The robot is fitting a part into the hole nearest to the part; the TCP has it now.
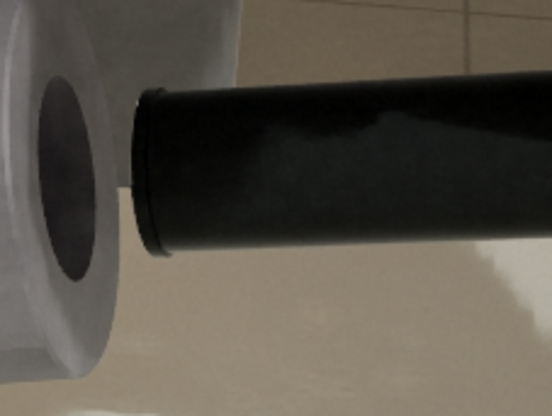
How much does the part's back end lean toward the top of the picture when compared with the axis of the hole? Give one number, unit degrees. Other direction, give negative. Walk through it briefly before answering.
Leading end at (149, 173)
50 mm back along its center line: (520, 155)
If it were straight, that would be at (519, 136)
The difference has a component of 18.6 px toward the bottom of the picture
At about 7.64 px/mm, that's 18.6 / 7.64 = 2.4 mm
Its back end leans asin(2.4 / 50) = 3° that way, so its leading end points toward the top of the picture
Final answer: -3
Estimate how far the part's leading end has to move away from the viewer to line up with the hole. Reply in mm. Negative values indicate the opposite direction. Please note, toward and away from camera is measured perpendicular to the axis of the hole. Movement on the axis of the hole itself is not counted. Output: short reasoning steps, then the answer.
Leading end at (149, 173), hole at (67, 178)
Gap along the axis ≈ 10.2 mm
Pushed straight in, it lands at (77, 180)
Its miss has a component of 9.9 px away from the viewer
Scale that way ≈ 1.94 px/mm
Offset = 9.9 / 1.94 = 5.1 mm
Final answer: -5.1
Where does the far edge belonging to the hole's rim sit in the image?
(94, 176)
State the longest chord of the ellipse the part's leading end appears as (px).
169 px
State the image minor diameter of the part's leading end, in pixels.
41 px
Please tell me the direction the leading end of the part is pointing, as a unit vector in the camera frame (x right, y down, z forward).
[-0.95, 0.03, 0.32]
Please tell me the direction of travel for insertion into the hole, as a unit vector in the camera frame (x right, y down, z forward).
[-0.94, 0.07, 0.32]
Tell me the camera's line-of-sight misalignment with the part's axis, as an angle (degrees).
76°
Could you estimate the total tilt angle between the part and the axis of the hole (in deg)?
3°
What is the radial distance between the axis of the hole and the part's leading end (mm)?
5.1 mm
